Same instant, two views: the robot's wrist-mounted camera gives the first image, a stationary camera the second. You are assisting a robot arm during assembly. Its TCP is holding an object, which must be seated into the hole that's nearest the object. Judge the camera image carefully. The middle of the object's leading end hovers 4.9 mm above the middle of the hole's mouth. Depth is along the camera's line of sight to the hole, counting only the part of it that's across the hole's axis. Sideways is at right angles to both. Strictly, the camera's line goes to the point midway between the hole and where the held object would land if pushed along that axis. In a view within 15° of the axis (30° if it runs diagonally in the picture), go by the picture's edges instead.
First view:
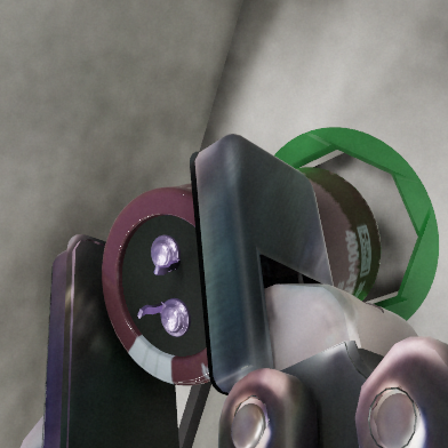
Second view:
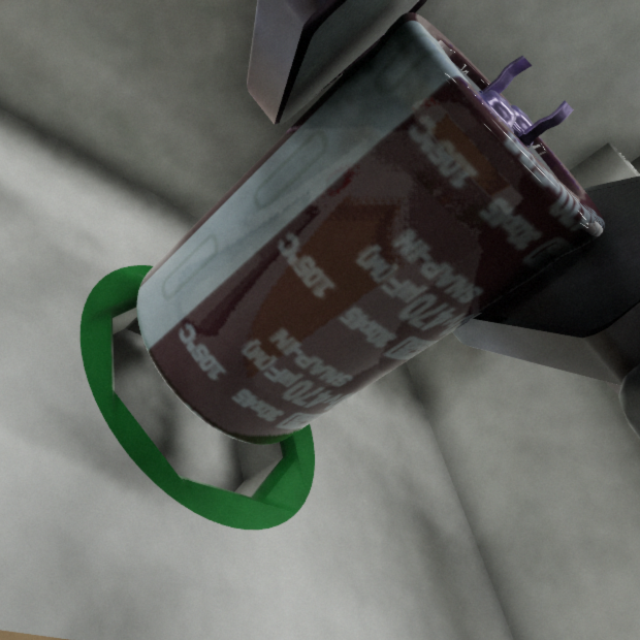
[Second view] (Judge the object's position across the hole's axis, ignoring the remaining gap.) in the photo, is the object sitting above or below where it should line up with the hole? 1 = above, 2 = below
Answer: 1

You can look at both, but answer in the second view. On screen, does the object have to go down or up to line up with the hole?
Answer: Down

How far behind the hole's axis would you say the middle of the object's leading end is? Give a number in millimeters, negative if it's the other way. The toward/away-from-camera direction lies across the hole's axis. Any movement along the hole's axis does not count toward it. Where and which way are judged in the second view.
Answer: 0

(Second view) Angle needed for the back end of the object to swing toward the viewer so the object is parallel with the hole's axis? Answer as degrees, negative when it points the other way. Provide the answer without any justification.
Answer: 0.9
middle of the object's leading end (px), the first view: (316, 240)
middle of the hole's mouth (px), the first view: (337, 231)
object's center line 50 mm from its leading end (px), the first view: (150, 291)
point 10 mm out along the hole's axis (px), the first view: (313, 240)
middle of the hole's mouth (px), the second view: (207, 384)
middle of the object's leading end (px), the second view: (217, 353)
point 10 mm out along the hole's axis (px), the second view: (253, 348)
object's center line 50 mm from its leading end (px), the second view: (544, 86)
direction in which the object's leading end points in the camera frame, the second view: [-0.60, 0.55, 0.57]
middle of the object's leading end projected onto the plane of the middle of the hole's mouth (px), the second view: (196, 370)
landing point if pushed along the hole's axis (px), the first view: (327, 236)
